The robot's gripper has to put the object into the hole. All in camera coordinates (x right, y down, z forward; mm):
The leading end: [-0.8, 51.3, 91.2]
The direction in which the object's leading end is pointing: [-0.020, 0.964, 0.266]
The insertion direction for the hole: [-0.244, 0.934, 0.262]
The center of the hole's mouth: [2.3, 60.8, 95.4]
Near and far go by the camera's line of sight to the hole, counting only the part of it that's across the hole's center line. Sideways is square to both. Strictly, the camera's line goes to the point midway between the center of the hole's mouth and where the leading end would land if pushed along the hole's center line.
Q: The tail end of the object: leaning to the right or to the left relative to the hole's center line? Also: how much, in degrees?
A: 13° left
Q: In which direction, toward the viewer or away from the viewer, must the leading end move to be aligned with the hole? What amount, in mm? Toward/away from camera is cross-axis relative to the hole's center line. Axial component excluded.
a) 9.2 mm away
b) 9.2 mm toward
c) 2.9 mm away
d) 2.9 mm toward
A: c
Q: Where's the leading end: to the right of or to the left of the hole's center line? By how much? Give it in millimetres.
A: 5.0 mm left
